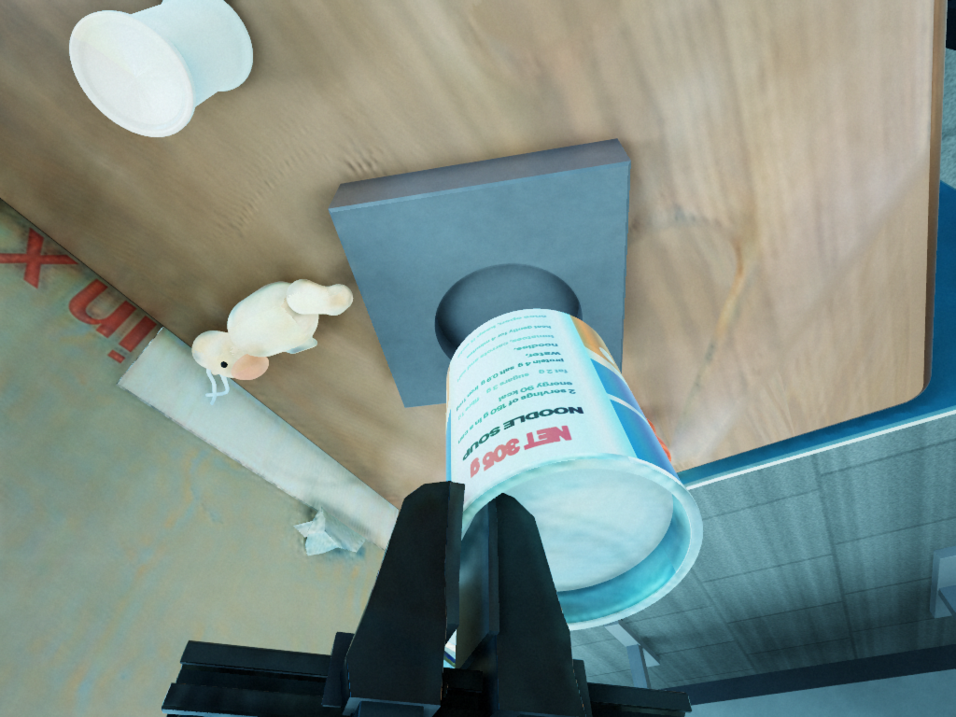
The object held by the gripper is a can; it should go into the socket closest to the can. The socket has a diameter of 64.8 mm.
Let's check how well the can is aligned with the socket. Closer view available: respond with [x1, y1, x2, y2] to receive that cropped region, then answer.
[360, 227, 850, 717]
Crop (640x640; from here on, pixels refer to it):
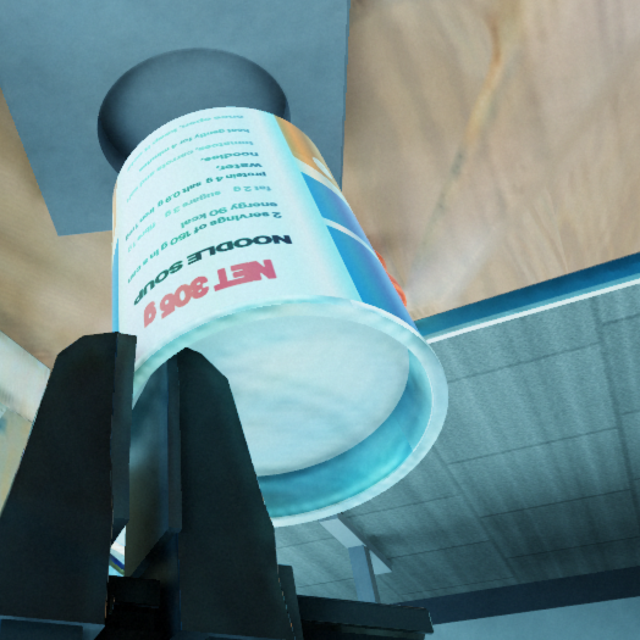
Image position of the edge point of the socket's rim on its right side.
x=290, y=121
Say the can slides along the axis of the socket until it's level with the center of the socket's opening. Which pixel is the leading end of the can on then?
x=212, y=128
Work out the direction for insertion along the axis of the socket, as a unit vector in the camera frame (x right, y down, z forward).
[0.00, -0.67, 0.74]
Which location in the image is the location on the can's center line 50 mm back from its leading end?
x=251, y=326
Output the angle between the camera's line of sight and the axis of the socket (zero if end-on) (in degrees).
39°
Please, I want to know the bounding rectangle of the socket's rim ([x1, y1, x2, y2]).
[97, 48, 290, 199]
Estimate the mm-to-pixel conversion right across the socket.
3.0
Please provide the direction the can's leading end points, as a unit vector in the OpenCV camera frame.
[-0.05, -0.51, 0.86]
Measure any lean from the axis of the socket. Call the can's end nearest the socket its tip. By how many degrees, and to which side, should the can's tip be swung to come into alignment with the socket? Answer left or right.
4 degrees, right
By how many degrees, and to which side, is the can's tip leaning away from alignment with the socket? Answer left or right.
4 degrees, left
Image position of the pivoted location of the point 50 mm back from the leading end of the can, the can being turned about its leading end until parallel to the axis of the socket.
x=237, y=353
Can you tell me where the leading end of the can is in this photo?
x=221, y=204
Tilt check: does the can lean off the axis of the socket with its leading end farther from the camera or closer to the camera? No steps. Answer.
farther
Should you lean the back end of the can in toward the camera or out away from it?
away
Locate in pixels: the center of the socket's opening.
x=193, y=131
